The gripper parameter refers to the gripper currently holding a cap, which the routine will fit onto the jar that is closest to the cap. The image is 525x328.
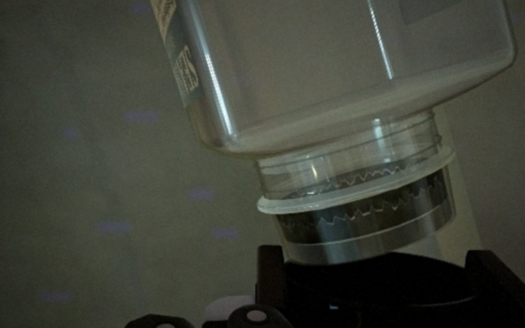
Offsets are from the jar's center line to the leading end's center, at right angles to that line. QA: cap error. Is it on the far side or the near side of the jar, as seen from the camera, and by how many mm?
Near side, 7 mm

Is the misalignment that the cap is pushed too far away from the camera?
No

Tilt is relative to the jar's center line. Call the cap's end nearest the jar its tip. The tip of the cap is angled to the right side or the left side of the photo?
It is angled to the right side.

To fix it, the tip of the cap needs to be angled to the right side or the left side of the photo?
It needs to be angled to the left side.

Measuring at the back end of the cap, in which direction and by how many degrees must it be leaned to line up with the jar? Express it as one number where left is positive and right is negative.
-18°

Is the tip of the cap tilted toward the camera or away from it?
away

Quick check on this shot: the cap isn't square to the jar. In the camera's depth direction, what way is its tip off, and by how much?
Away from the camera, 3°

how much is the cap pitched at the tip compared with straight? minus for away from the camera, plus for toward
-3°
